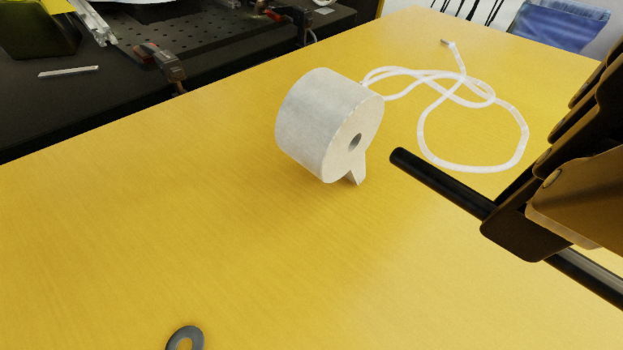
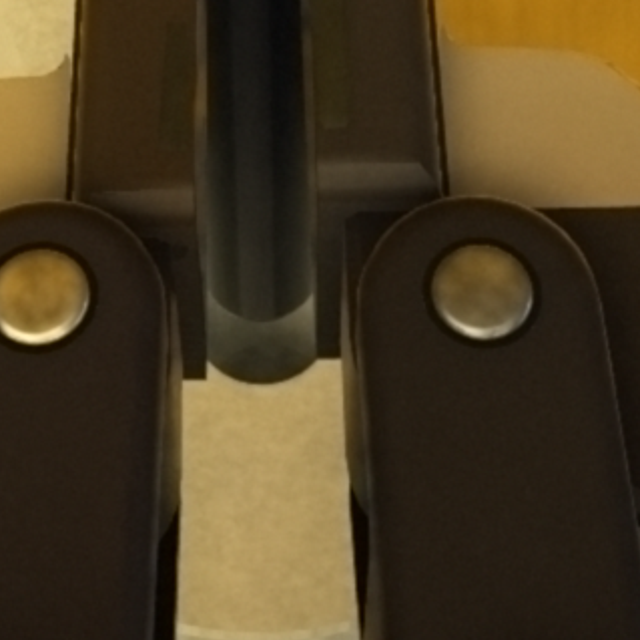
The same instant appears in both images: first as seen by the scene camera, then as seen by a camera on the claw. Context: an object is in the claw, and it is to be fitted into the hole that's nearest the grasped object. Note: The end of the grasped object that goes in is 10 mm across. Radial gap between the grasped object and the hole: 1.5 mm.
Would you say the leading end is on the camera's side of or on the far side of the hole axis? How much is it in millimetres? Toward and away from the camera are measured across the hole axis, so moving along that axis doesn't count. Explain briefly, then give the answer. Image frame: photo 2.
Photo 2: leading end at [261, 281], hole at [262, 319]
Photo 1: leading end at [392, 152], hole at [354, 142]
Let g be the gap along the axis, d the offset away from photo 2's camera, and s the offset to the right in photo 2
s ≈ 0.1 mm
In photo 2 it looks 3.1 mm out along the axis: 0.47 g + 0.88 d = 3.1
In photo 1 it looks 19.3 mm out along the axis: 0.94 g + 0.24 d - 0.23 s = 19.3
Solving: g = 22.8 mm, d = -8.6 mm
Answer: camera's side, 8.6 mm

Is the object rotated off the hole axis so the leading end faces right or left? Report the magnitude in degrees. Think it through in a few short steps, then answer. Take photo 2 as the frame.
Leading end at [261, 281]
30 mm back along its center line: [256, 76]
If it were straight, that would be at [250, 76]
The difference has a component of 5.8 px right
At about 13.49 px/mm, that's 5.8 / 13.49 = 0.4 mm
Its back end leans asin(0.4 / 30) = 1° that way, so its leading end points left
Answer: left, 1°

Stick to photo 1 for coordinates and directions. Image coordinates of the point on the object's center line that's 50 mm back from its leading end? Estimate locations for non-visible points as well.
[489, 213]

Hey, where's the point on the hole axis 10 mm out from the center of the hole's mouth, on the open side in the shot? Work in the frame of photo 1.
[368, 151]

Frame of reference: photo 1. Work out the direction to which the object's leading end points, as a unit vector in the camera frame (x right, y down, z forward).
[-0.72, -0.57, 0.40]

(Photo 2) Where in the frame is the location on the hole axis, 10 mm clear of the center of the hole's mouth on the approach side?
[259, 265]

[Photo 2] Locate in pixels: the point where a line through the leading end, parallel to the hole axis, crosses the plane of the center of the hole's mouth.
[268, 406]

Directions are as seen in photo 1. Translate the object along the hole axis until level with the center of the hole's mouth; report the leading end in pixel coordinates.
[357, 131]
